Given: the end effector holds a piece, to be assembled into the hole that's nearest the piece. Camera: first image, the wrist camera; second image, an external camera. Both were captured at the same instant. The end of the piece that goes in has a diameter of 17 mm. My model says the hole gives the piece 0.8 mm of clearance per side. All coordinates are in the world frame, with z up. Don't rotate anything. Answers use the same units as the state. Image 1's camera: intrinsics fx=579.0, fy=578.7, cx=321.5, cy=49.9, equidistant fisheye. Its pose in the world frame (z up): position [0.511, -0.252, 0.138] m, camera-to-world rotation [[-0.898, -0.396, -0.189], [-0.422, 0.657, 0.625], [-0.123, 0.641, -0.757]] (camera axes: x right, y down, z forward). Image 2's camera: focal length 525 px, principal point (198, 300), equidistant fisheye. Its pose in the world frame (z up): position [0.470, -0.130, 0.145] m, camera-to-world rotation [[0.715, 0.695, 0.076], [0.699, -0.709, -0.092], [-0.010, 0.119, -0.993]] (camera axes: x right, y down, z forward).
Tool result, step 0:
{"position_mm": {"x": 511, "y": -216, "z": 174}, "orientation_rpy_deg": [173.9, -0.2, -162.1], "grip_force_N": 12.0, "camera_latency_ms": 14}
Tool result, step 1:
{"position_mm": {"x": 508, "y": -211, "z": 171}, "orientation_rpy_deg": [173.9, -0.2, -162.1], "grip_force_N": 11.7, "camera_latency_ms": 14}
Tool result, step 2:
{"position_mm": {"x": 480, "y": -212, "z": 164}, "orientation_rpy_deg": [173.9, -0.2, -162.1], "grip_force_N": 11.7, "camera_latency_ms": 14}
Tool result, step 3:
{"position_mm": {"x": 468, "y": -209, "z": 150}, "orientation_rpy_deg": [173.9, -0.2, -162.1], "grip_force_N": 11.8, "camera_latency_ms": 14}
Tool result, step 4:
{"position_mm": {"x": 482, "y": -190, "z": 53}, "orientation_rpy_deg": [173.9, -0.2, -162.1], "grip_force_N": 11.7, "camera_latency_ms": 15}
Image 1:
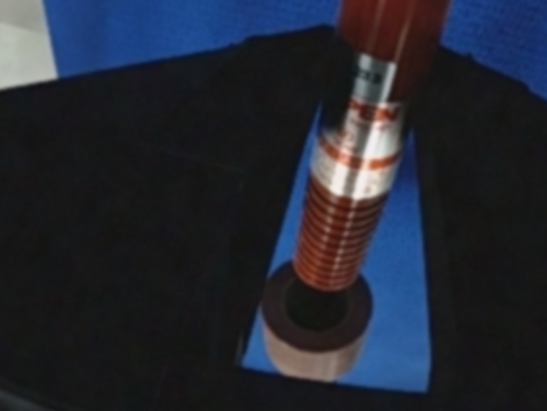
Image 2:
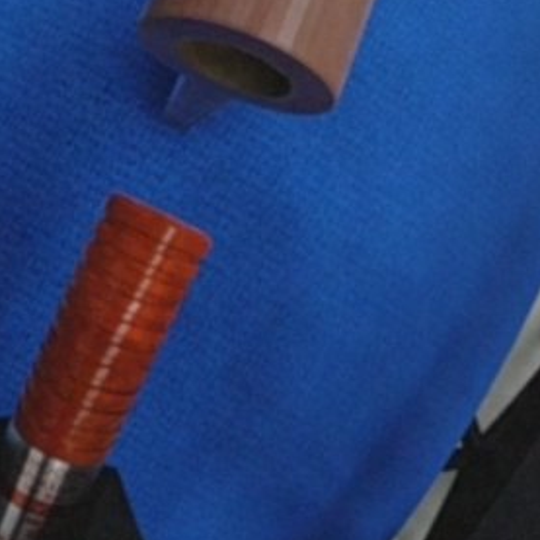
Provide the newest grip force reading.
11.7 N
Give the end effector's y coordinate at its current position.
-190
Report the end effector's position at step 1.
{"x": 508, "y": -211, "z": 171}
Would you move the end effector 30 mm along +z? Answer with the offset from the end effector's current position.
{"x": 0, "y": 0, "z": 30}
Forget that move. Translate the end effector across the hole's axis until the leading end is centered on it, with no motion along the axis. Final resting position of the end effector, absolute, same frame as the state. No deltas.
{"x": 484, "y": -189, "z": 53}
